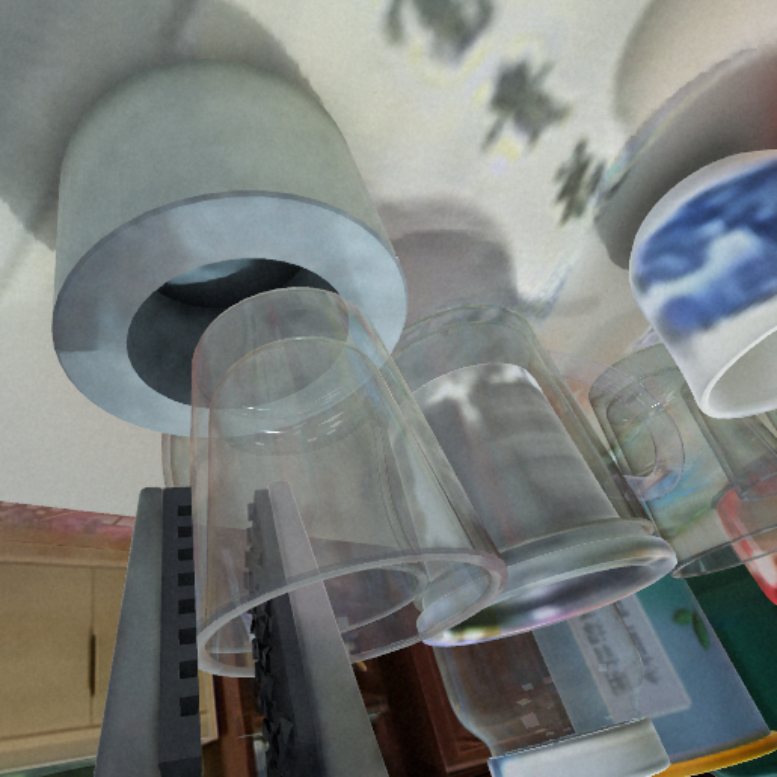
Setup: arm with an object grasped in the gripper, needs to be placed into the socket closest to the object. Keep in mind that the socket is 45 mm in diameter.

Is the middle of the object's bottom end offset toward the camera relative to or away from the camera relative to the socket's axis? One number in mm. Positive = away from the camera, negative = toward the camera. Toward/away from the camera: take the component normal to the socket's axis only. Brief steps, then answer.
Leading end at [285, 356], socket at [242, 345]
Gap along the axis ≈ 3.1 mm
Pushed straight in, it lands at [282, 344]
Its miss has a component of 7.8 px away from the camera
Scale that way ≈ 3.15 px/mm
Offset = 7.8 / 3.15 = 2.5 mm
=> 2.5

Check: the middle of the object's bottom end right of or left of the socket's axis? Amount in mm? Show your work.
Leading end at [285, 356], socket at [242, 345]
Gap along the axis ≈ 3.1 mm
Pushed straight in, it lands at [282, 344]
Its miss has a component of 39.4 px right
Scale that way ≈ 4.83 px/mm
Offset = 39.4 / 4.83 = 8.2 mm
=> Right, 8.2 mm

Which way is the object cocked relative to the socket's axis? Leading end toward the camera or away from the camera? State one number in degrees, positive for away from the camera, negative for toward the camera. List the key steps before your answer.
Leading end at [285, 356]
50 mm back along its center line: [343, 589]
If it were straight, that would be at [343, 594]
The difference has a component of 4.8 px toward the camera
At about 1.75 px/mm, that's 4.8 / 1.75 = 2.7 mm
Its tail end leans asin(2.7 / 50) = 3° that way, so its leading end points away from the camera
=> 3

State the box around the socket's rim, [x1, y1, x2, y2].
[126, 258, 349, 408]

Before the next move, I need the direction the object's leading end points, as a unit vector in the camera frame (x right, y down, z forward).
[-0.22, -0.78, 0.59]
